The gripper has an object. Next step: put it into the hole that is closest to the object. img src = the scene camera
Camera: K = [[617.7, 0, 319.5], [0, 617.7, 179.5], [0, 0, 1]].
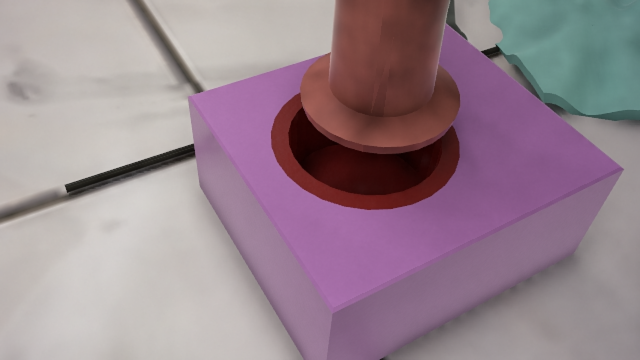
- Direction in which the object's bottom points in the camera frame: [-0.03, 0.67, 0.74]
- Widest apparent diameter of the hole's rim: 154 px
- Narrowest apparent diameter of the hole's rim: 105 px
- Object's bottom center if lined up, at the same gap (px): (370, 104)
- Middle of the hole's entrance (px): (365, 137)
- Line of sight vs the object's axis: 50°
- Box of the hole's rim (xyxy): [288, 88, 442, 195]
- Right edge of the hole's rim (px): (442, 148)
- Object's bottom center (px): (378, 99)
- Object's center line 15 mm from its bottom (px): (384, 54)

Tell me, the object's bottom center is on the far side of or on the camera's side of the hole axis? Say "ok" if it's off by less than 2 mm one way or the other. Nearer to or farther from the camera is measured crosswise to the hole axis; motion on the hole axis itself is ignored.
Far side

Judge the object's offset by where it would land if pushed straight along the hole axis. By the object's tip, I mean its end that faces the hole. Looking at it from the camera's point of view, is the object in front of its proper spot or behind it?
behind

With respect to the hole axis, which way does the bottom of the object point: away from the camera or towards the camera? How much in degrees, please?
1° away
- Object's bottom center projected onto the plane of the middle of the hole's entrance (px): (373, 132)
